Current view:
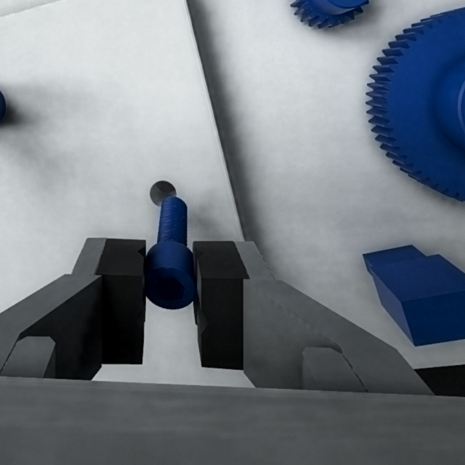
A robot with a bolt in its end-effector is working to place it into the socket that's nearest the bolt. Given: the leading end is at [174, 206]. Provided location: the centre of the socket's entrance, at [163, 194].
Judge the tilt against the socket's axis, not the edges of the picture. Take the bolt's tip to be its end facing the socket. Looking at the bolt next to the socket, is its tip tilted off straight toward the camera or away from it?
Its tip is tilted off toward the camera.

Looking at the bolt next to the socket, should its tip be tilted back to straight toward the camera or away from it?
Its tip should be tilted back away from the camera.

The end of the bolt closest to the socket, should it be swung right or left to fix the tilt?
It should be swung right.

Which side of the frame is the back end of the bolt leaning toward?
Right

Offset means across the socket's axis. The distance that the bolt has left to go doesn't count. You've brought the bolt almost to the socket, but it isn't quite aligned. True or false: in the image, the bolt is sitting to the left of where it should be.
False

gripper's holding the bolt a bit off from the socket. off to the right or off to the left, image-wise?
to the right

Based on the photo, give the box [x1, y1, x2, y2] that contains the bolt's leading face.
[161, 195, 187, 217]

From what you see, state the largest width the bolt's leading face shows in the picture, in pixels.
26

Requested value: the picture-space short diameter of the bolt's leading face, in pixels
22

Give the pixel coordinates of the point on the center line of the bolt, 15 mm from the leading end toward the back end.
[171, 244]

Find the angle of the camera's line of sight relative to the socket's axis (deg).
21

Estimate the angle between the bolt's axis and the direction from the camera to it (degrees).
38

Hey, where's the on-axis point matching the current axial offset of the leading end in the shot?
[160, 205]

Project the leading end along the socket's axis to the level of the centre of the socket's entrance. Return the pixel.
[175, 195]

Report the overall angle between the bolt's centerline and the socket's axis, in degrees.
16
